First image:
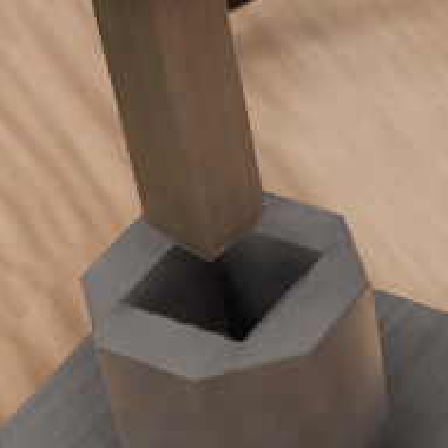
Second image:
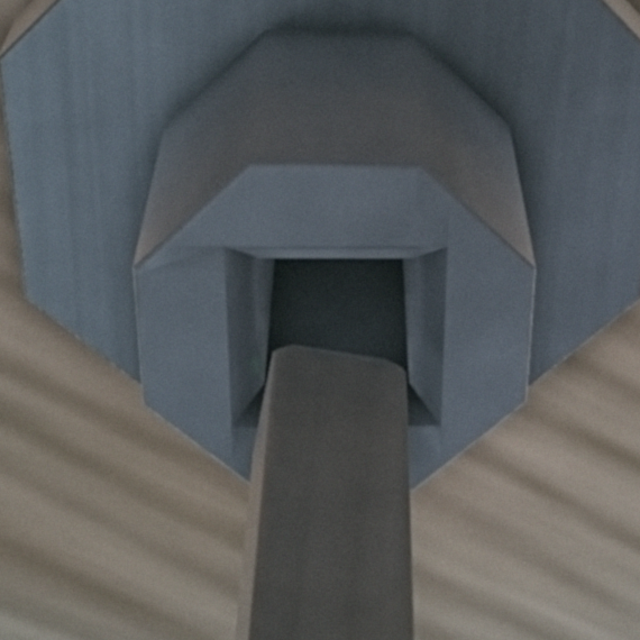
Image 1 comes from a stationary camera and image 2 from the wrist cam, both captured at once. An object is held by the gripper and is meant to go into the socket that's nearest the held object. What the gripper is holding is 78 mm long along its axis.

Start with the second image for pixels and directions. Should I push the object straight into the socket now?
No. Twist the object 11° counterclockwise, as seen from its back end. Then guide it straight in.

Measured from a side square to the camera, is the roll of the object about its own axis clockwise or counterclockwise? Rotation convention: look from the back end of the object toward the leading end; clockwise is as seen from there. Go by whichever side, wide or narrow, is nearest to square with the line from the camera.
clockwise
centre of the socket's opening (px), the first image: [224, 278]
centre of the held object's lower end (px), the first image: [210, 232]
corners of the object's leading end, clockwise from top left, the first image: [151, 239], [209, 195], [268, 225], [211, 270]
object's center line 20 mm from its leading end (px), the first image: [168, 45]
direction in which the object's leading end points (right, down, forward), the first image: [0.03, 0.72, 0.69]
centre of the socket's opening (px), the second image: [336, 339]
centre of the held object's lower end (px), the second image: [329, 391]
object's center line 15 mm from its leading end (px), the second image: [323, 564]
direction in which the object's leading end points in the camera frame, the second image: [-0.07, -0.52, 0.85]
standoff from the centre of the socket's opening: 5.3 mm
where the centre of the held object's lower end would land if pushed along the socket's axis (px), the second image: [330, 341]
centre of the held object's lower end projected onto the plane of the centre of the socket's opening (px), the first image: [219, 278]

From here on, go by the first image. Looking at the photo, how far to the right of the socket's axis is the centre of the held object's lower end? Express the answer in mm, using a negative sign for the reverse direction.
-0.4

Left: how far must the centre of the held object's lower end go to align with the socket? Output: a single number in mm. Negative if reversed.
-0.4
